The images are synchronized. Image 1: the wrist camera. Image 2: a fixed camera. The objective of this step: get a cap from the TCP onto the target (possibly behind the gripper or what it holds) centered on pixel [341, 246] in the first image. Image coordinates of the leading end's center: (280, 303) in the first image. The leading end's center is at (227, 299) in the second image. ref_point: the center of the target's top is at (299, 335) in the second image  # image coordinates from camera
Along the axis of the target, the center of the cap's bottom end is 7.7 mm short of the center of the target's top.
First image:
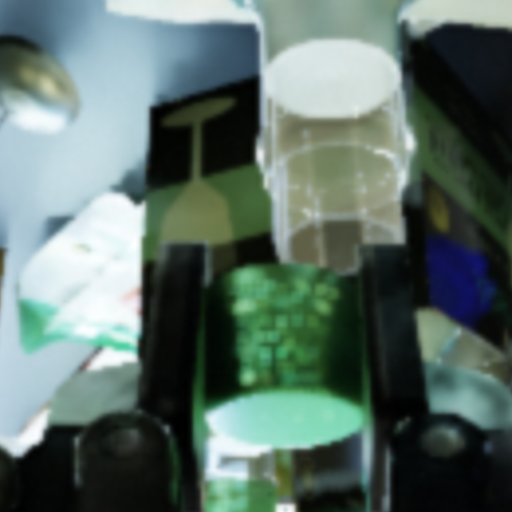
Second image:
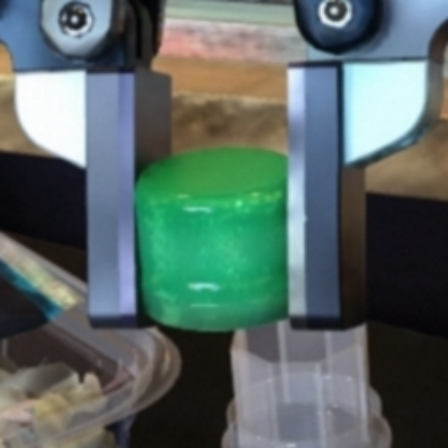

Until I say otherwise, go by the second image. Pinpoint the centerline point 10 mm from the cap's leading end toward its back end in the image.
(223, 235)
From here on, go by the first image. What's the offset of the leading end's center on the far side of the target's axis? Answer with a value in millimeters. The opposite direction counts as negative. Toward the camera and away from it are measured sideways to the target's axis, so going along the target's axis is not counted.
3.6
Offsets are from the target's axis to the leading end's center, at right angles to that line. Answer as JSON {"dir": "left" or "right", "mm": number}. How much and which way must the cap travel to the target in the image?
{"dir": "right", "mm": 9.5}
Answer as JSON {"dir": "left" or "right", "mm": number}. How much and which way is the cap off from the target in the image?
{"dir": "left", "mm": 9.5}
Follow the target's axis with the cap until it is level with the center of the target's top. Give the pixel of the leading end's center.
(279, 258)
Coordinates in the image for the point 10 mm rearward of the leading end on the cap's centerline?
(282, 361)
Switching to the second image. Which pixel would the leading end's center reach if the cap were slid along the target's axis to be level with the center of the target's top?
(231, 346)
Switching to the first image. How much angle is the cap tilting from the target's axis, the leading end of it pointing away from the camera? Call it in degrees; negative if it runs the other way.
4
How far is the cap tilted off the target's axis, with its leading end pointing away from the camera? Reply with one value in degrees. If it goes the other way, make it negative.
4
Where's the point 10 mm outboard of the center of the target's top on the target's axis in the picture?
(344, 305)
